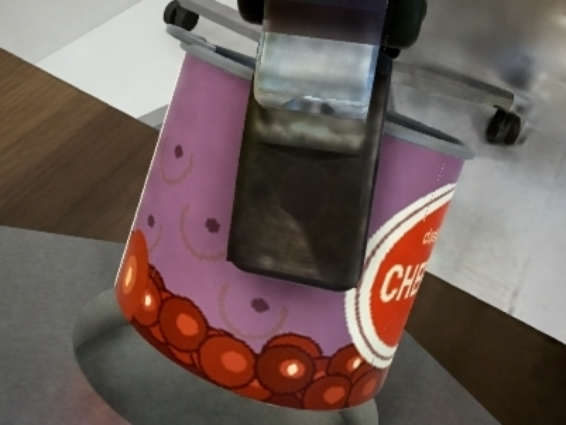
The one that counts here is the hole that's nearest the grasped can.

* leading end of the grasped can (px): (247,322)
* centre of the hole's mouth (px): (229,358)
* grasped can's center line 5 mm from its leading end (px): (255,301)
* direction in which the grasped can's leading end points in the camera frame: [-0.35, 0.93, 0.06]
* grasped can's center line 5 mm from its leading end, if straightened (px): (254,301)
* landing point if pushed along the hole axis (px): (240,343)
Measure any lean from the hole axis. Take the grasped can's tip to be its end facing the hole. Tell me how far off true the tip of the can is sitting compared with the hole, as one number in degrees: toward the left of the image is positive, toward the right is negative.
2.4°
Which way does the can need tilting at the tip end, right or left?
Right
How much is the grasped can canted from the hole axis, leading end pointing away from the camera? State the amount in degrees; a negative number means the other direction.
-1.2
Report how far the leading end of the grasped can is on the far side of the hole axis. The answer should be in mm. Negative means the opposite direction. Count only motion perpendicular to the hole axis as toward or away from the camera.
8
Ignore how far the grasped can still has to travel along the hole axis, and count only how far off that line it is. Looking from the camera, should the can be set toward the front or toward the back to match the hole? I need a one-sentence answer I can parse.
It should be set toward the front.
